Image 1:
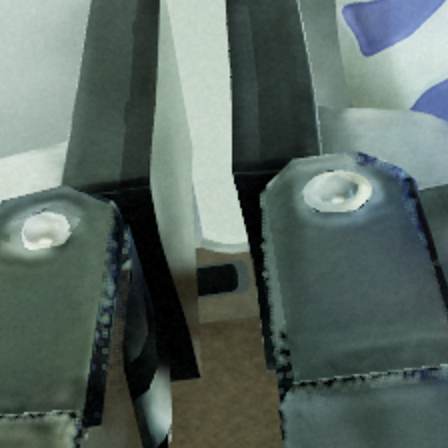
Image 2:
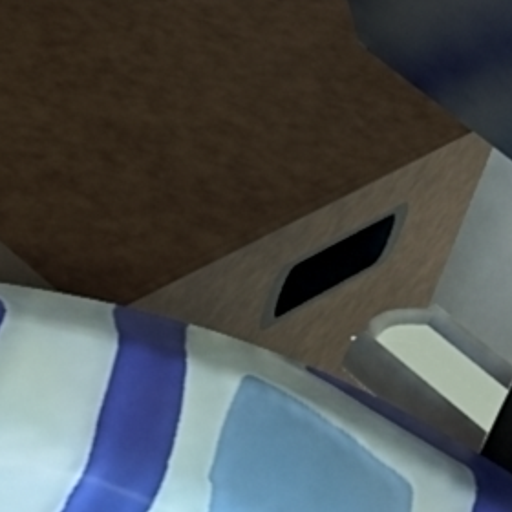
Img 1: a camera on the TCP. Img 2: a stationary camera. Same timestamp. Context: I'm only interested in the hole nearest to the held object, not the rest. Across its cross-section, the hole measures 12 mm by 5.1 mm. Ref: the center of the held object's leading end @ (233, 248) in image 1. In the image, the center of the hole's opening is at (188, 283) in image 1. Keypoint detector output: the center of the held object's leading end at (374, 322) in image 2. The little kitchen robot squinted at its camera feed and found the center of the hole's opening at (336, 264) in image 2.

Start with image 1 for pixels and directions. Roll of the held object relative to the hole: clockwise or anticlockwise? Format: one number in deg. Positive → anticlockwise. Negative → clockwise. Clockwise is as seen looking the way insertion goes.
-11.4

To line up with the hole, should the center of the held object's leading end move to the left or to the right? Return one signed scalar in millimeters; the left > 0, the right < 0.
5.9

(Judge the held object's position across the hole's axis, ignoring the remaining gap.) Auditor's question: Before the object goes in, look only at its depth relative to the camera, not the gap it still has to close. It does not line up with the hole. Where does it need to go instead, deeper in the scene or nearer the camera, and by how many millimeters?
Deeper in the scene, 4.5 mm

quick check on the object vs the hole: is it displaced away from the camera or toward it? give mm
toward the camera, 4.5 mm

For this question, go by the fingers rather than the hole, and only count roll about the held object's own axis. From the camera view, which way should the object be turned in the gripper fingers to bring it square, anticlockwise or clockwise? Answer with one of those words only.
anticlockwise

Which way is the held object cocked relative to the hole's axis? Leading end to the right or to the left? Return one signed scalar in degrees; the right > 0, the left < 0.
-0.9

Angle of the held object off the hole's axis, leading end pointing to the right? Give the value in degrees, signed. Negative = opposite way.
-0.9
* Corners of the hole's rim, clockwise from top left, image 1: (139, 276), (236, 262), (239, 290), (139, 304)
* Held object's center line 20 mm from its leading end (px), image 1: (210, 104)
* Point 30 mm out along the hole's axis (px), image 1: (145, 75)
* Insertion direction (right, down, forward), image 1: [0.15, 0.82, 0.55]
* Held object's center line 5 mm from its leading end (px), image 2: (430, 368)
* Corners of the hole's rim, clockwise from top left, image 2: (287, 268), (400, 209), (380, 261), (269, 322)
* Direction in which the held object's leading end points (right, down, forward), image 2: [-0.75, -0.60, 0.27]
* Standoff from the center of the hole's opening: 7.7 mm
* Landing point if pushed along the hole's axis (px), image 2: (290, 253)
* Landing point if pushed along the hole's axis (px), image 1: (242, 298)
